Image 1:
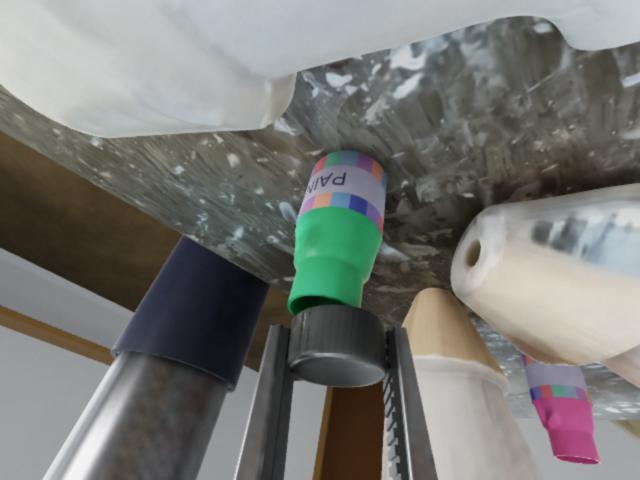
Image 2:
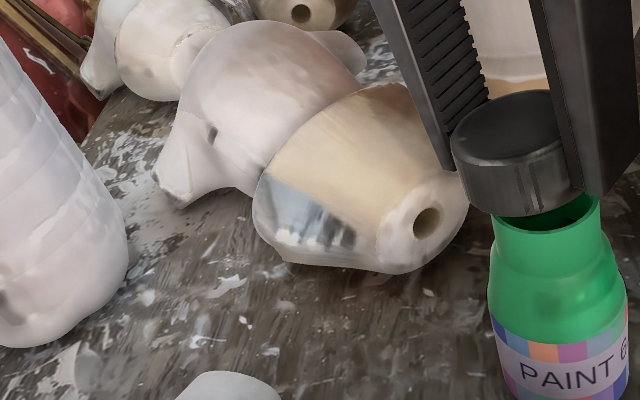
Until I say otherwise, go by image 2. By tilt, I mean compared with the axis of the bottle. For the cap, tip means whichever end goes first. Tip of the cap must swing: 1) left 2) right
1
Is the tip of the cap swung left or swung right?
It's swung right.
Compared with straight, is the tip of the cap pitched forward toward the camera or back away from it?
The tip is pitched forward toward the camera.
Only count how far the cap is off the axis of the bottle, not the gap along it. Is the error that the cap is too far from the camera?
Yes
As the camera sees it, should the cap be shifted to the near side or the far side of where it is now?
the near side
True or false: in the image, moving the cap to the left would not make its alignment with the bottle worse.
False
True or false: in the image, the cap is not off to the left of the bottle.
False
